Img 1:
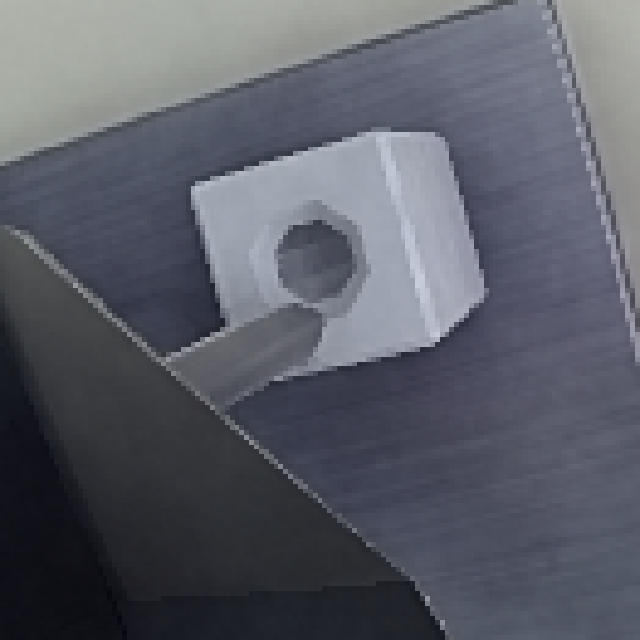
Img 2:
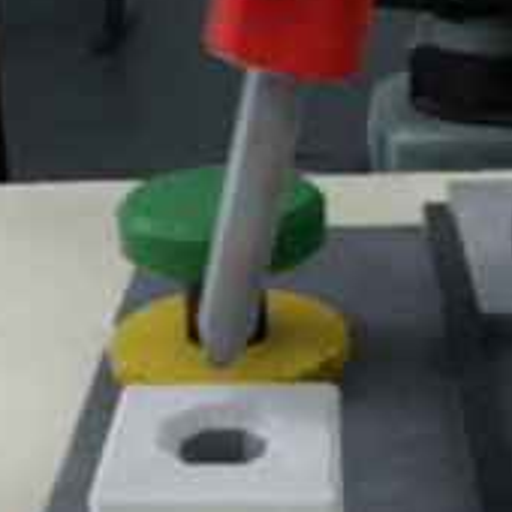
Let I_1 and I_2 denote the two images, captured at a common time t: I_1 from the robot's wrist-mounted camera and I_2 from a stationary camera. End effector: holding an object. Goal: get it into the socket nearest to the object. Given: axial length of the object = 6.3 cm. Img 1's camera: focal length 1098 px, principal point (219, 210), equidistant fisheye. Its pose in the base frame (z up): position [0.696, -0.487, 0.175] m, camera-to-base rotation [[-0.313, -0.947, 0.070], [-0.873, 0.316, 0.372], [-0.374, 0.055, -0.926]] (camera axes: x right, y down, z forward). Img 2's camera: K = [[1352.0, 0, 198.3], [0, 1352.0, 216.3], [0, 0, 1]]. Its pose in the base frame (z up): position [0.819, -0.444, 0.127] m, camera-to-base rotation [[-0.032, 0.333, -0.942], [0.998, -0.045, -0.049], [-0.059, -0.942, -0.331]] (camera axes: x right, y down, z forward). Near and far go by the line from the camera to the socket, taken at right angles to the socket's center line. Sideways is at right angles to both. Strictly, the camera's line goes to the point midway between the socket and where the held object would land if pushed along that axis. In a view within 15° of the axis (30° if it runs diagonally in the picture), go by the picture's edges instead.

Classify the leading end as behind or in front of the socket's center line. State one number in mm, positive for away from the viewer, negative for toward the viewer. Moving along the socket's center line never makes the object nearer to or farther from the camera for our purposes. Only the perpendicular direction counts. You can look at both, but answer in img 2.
6.0
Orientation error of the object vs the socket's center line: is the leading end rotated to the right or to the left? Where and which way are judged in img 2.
Left
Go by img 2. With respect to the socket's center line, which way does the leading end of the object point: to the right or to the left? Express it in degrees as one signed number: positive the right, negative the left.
-13.9
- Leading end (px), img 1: (316, 320)
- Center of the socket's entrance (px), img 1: (308, 263)
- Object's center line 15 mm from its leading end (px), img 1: (239, 360)
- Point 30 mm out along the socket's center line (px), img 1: (202, 299)
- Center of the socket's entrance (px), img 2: (221, 432)
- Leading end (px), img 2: (217, 366)
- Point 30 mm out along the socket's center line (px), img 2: (204, 151)
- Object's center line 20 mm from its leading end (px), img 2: (254, 187)
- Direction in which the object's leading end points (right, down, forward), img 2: [-0.18, 0.94, 0.29]
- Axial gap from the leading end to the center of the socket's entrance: 4.6 mm
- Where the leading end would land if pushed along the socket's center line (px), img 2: (219, 405)
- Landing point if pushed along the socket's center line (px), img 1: (328, 314)
